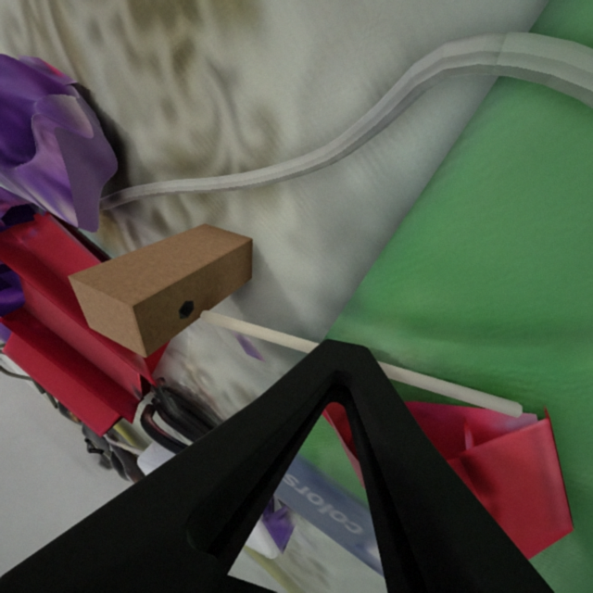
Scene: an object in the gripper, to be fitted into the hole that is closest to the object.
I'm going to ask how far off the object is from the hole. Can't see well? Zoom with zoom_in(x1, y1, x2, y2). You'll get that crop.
zoom_in(160, 270, 270, 380)
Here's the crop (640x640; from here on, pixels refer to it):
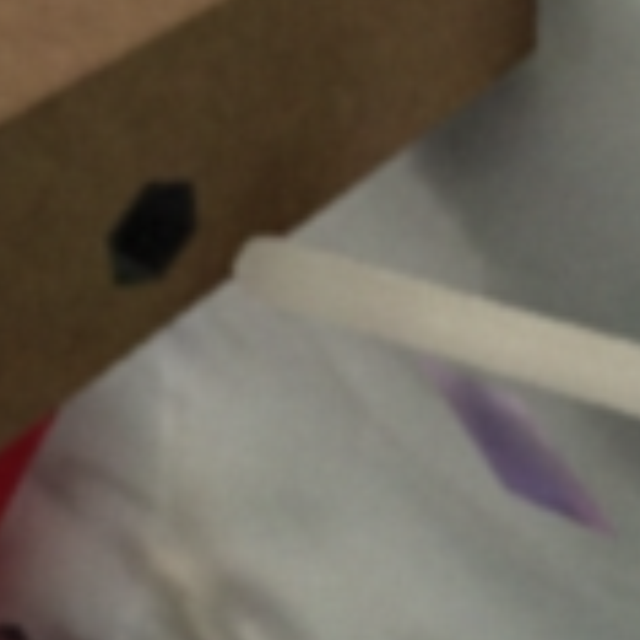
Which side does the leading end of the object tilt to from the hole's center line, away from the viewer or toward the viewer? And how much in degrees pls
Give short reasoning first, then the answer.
Leading end at (249, 263)
20 mm back along its center line: (530, 347)
If it were straight, that would be at (513, 378)
The difference has a component of 4.5 px away from the viewer
At about 6.72 px/mm, that's 4.5 / 6.72 = 0.7 mm
Its tail end leans asin(0.7 / 20) = 2° that way, so its leading end points toward the viewer
Final answer: 2° toward
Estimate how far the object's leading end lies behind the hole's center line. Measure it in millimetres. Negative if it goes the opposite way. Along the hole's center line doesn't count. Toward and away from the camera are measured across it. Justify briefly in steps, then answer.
Leading end at (249, 263), hole at (154, 232)
Gap along the axis ≈ 0.6 mm
Pushed straight in, it lands at (242, 260)
Its miss has a component of 90.7 px away from the viewer
Scale that way ≈ 9.9 px/mm
Offset = 90.7 / 9.9 = 9.2 mm
Final answer: 9.2
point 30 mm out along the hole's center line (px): (593, 426)
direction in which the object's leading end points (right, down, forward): [-0.94, -0.24, 0.25]
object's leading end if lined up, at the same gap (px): (162, 236)
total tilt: 6°
